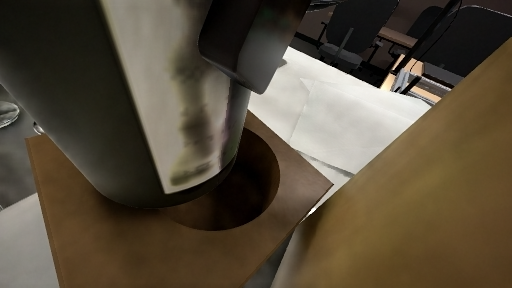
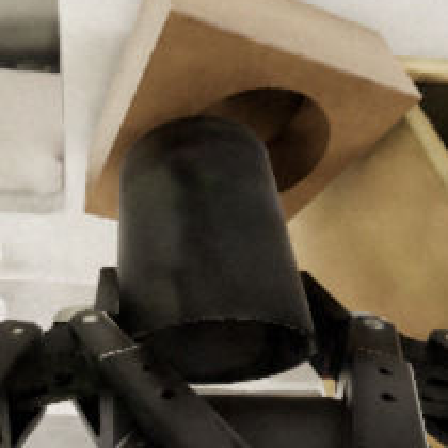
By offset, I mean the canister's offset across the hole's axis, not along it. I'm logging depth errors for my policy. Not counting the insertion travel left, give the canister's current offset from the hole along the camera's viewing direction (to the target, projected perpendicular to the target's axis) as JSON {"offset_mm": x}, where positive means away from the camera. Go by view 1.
{"offset_mm": 9.2}
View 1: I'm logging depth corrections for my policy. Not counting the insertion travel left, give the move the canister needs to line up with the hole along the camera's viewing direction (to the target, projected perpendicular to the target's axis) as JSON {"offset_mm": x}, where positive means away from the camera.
{"offset_mm": -9.2}
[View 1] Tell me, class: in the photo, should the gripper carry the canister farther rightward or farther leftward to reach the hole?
It should carry it farther rightward.
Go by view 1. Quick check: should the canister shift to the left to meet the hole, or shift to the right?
It should shift to the right.
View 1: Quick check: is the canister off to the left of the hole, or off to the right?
It's off to the left.
